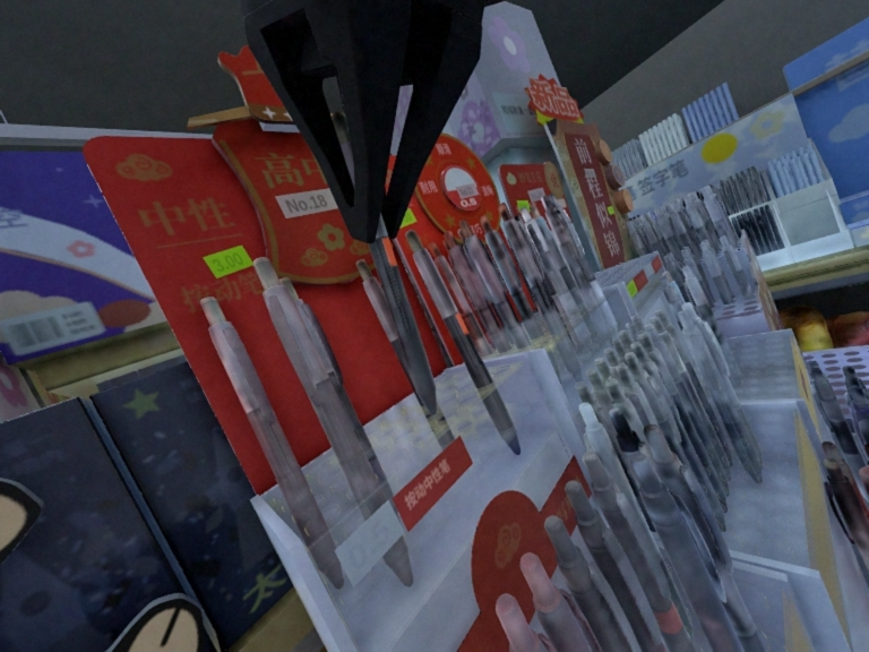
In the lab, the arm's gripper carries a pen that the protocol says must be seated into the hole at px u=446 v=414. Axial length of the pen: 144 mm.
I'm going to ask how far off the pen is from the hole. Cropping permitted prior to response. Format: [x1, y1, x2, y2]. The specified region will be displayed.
[370, 350, 490, 470]
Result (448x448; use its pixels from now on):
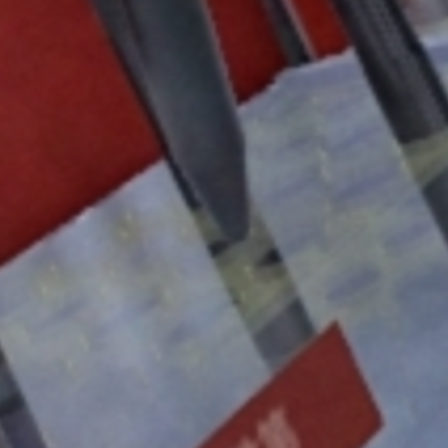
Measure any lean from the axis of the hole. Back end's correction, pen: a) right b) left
b
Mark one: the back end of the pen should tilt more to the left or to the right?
left
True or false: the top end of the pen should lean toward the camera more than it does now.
False
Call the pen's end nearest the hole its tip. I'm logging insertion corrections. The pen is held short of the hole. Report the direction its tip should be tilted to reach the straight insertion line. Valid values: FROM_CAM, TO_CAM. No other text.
TO_CAM
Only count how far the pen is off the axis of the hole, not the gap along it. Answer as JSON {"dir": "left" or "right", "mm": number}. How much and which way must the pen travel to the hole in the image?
{"dir": "right", "mm": 5.6}
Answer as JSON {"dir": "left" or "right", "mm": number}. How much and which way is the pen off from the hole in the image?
{"dir": "left", "mm": 5.6}
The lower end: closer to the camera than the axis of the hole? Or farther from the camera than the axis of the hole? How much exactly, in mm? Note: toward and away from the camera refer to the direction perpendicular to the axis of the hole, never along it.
Farther, 2.5 mm
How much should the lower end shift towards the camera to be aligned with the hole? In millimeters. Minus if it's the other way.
2.5
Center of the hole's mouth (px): (286, 243)
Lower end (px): (239, 238)
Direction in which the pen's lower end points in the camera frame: [0.29, 0.94, 0.18]
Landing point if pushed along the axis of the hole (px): (246, 255)
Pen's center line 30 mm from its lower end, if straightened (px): (149, 41)
